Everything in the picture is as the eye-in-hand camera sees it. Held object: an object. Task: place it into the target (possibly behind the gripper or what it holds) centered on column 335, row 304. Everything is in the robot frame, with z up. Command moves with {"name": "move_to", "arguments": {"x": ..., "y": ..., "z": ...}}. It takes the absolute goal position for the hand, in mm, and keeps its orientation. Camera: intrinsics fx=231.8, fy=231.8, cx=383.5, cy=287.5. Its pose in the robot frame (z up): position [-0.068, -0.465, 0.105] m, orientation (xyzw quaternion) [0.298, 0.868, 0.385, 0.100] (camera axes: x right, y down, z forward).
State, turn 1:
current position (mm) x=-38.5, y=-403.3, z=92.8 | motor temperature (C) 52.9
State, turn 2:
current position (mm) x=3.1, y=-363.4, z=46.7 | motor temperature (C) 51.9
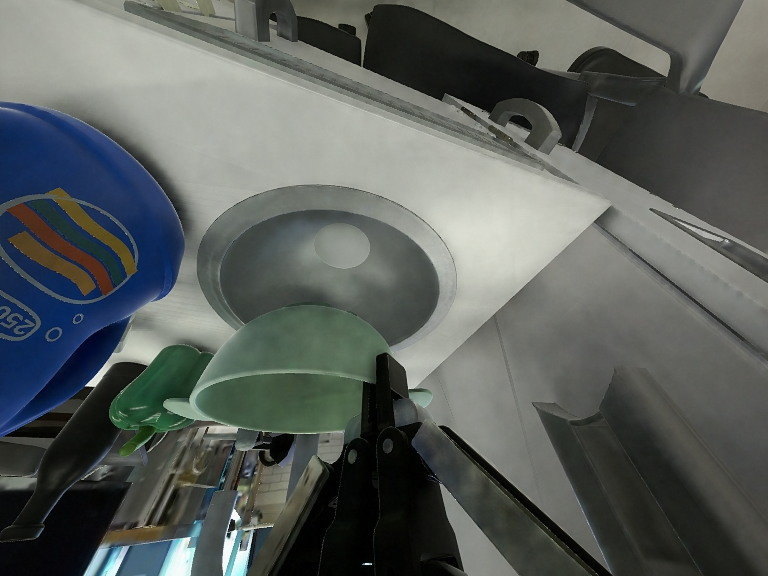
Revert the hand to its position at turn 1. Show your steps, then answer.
Now at x=3.1, y=-363.4, z=46.7
Move by x=-41.6, y=-39.9, z=46.1
x: 3.1 - 41.6 = -38.5
y: -363.4 - 39.9 = -403.3
z: 46.7 + 46.1 = 92.8
=> {"name": "move_to", "arguments": {"x": -38.5, "y": -403.3, "z": 92.8}}

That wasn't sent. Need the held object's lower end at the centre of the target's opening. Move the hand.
{"name": "move_to", "arguments": {"x": -26.3, "y": -375.5, "z": 44.1}}
